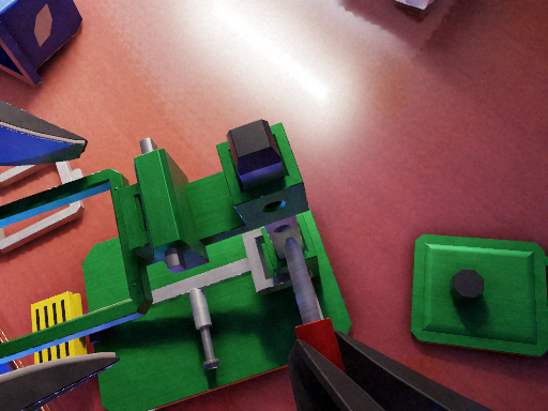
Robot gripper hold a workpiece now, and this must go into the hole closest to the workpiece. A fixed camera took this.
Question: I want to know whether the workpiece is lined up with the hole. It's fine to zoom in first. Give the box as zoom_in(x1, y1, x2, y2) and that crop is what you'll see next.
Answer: zoom_in(220, 160, 370, 310)
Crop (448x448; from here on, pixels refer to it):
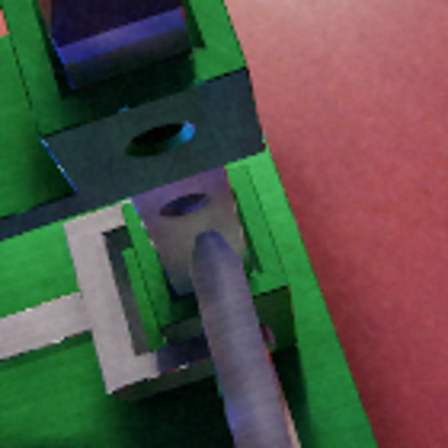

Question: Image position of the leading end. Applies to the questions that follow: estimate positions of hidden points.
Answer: (206, 232)

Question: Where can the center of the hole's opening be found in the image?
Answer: (158, 138)

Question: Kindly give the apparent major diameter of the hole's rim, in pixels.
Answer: 60 px

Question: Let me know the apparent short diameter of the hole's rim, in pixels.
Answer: 21 px

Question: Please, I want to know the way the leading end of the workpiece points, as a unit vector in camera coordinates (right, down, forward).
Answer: [-0.24, -0.92, 0.30]

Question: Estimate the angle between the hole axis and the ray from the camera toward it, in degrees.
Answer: 69°

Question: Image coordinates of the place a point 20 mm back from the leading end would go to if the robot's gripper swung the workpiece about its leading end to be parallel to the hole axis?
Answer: (262, 398)

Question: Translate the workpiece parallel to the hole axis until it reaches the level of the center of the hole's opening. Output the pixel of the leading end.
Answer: (174, 137)

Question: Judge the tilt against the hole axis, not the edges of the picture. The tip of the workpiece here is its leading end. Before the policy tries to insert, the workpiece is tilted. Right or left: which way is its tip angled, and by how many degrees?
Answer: Right, 3 degrees

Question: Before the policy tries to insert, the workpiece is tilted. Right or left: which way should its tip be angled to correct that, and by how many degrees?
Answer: Left, 3 degrees

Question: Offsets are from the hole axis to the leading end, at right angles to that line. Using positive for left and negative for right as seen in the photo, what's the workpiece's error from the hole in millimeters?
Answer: -1.7 mm

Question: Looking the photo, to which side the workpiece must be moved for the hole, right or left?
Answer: Left

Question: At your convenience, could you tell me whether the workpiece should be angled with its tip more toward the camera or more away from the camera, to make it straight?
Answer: Away

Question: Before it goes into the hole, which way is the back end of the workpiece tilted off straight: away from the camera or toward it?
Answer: The back end is tilted 4° away from the camera.

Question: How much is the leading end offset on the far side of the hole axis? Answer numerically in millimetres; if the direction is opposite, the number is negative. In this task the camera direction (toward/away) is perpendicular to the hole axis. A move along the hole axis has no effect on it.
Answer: +1.3

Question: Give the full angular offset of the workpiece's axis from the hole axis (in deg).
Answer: 5°
